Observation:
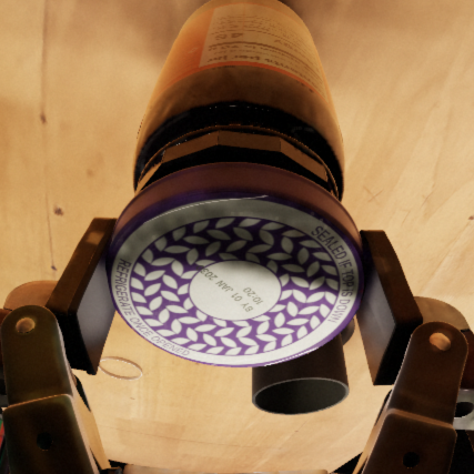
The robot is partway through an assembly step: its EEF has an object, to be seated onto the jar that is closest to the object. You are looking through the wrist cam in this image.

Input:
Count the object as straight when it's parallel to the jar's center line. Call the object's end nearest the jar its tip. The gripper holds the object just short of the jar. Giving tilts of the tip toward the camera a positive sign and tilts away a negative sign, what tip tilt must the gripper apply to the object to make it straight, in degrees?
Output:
+5.7°
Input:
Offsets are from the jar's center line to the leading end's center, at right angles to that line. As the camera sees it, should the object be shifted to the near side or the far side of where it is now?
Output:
the near side
